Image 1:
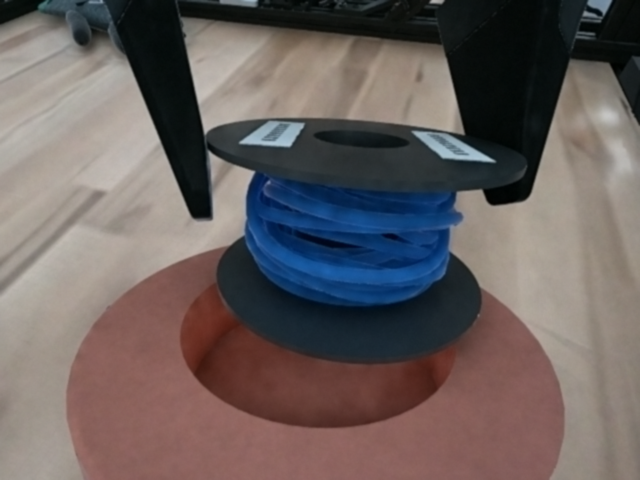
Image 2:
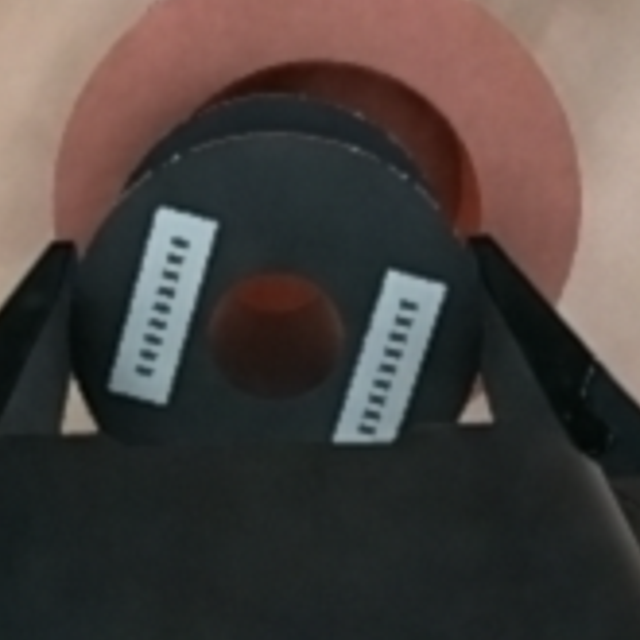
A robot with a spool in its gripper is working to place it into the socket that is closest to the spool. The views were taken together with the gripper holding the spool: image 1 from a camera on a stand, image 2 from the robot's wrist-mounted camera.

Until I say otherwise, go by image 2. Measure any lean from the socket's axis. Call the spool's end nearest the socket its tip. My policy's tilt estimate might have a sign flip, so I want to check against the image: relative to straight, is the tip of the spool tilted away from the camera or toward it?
The tip is tilted away from the camera.

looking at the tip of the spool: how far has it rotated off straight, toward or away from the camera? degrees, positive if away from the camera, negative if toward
+4°

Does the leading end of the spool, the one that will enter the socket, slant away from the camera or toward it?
away

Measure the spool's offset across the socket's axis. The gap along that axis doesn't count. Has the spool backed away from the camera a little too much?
Yes

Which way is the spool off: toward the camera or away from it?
Away from the camera, 4.2 mm.

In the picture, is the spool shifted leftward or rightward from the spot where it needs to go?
It's shifted leftward.
